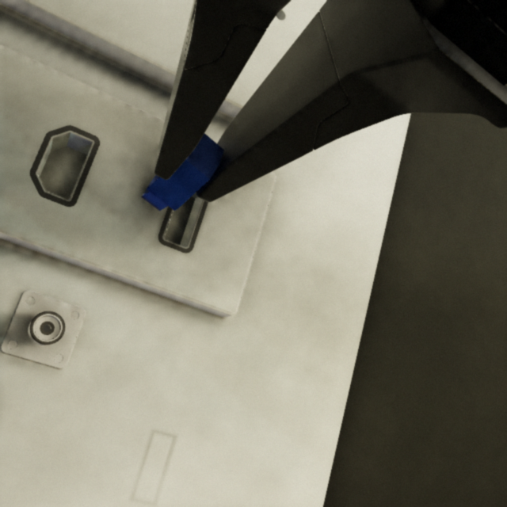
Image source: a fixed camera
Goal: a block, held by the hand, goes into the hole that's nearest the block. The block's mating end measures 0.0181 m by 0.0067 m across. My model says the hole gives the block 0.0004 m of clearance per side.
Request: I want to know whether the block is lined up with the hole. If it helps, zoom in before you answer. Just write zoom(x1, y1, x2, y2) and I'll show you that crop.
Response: zoom(60, 100, 260, 300)
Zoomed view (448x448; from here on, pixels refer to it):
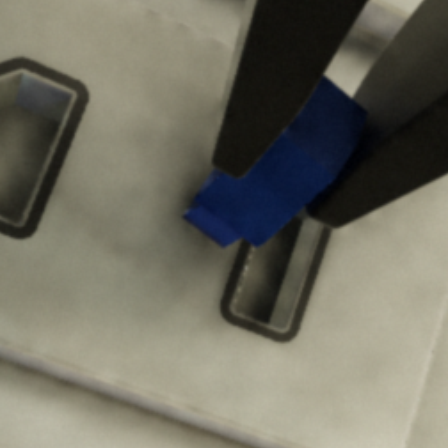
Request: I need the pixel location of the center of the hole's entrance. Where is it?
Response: (281, 254)
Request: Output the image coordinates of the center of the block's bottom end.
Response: (238, 180)
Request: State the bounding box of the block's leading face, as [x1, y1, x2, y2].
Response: [181, 114, 291, 248]
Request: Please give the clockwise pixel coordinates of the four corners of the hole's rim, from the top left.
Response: (277, 179), (328, 200), (284, 330), (231, 310)
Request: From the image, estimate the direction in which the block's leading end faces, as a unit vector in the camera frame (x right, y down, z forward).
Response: [-0.52, 0.15, 0.84]
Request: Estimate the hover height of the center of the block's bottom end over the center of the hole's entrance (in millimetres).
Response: 3.0 mm
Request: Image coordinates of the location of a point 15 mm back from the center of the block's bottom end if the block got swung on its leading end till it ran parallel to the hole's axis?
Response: (269, 146)
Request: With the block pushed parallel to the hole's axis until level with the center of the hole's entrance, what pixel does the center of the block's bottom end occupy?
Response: (232, 186)
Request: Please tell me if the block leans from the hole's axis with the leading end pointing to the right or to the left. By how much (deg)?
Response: left, 8 deg
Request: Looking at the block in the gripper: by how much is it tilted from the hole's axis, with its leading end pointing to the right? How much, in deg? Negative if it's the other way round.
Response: -8
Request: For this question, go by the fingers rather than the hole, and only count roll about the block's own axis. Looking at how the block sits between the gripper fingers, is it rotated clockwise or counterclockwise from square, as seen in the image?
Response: Clockwise
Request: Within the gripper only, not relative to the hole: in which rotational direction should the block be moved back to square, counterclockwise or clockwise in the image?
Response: Counterclockwise
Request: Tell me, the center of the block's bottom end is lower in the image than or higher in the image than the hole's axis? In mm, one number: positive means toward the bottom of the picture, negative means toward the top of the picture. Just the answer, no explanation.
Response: -8.6
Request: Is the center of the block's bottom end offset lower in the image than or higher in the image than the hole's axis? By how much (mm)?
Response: higher, 8.6 mm
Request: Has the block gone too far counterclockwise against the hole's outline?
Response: No
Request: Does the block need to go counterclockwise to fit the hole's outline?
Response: Yes
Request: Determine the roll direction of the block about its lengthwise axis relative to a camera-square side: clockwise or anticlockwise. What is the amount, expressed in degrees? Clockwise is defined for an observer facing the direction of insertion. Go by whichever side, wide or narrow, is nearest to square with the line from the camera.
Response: anticlockwise, 19 deg
